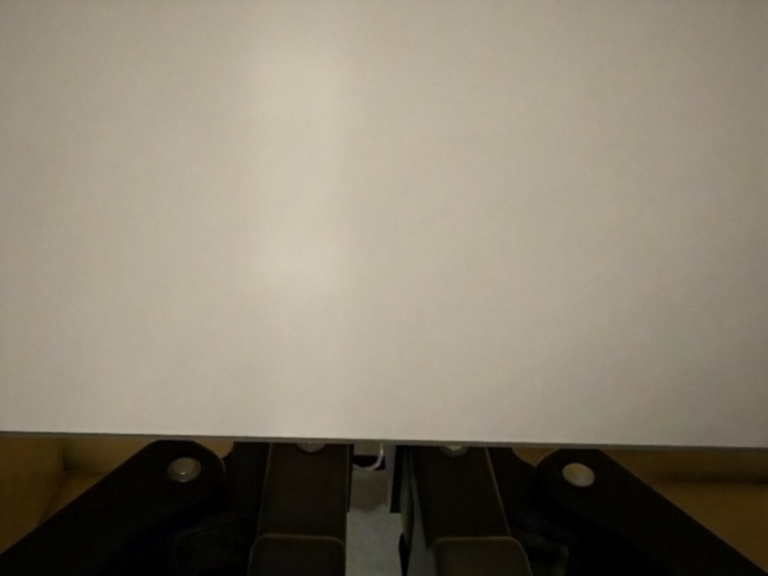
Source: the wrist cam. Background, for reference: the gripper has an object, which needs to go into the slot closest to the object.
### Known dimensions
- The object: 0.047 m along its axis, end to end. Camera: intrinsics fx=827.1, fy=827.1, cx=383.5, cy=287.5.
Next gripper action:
Tilt the object's back end 8 degrees nearer to the camera, pivoting on its leading end. Move the object 4.2 mm further from the camera. Then guide it straight in.
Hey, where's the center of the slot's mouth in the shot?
(360,462)
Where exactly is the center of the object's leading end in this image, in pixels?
(360,471)
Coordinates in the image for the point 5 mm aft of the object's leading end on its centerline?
(361,450)
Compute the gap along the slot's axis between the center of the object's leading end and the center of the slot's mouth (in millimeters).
0.5 mm
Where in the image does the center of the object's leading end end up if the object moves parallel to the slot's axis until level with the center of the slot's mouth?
(360,473)
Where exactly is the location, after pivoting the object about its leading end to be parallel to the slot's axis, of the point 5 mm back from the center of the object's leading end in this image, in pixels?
(361,451)
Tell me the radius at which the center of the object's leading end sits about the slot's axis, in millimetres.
4.2 mm
